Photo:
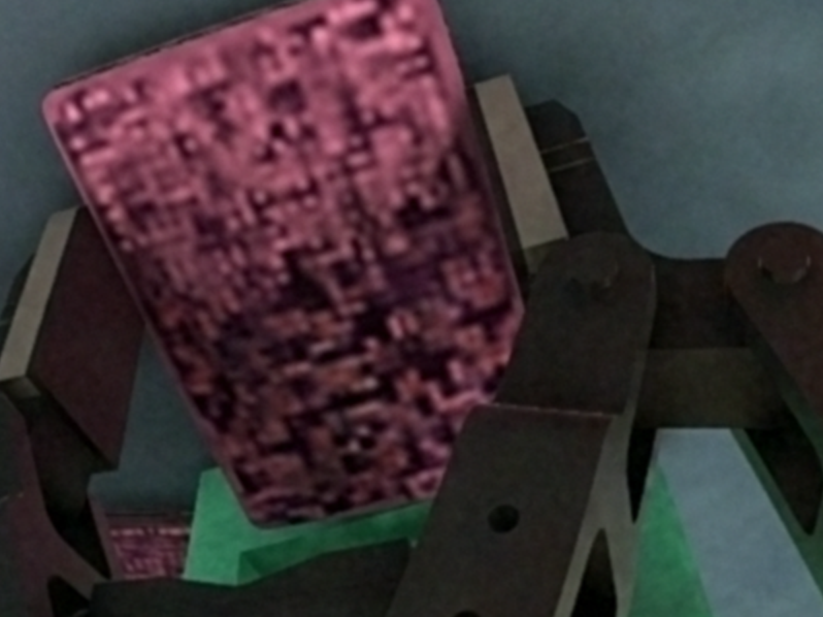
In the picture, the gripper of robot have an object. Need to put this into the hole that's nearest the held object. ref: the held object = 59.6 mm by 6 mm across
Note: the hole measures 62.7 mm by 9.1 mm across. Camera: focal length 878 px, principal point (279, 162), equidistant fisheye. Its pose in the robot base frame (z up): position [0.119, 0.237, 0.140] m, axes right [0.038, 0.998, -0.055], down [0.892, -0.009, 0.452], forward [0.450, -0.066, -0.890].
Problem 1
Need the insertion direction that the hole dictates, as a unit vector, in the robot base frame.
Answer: [0.91, 0.41, 0.00]
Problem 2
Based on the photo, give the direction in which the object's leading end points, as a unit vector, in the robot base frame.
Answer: [0.94, 0.32, 0.09]
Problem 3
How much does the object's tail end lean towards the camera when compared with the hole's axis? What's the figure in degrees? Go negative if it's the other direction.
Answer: -3
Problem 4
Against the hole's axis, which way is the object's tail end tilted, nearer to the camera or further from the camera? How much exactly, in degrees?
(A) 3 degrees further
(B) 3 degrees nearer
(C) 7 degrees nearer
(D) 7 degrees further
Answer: A
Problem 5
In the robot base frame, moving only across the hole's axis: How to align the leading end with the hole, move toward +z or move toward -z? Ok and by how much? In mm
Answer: +z, 1.4 mm
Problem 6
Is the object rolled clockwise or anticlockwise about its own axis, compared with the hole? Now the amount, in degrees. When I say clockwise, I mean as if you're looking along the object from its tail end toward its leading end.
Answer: clockwise, 1 degree
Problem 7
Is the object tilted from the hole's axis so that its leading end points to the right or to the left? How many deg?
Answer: left, 7 degrees
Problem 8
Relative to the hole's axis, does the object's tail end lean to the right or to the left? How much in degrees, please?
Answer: right, 7 degrees
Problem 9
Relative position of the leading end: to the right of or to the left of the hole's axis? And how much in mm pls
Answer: right, 7.5 mm
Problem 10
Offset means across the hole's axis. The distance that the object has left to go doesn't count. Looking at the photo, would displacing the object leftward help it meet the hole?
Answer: Yes
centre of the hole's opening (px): (384, 531)
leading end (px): (407, 492)
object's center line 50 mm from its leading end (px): (317, 267)
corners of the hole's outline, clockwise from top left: (239, 551), (539, 464), (548, 500), (235, 586)
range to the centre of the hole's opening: 17.1 cm
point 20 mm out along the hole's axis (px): (342, 467)
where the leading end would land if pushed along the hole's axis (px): (421, 515)
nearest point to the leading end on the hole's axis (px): (369, 509)
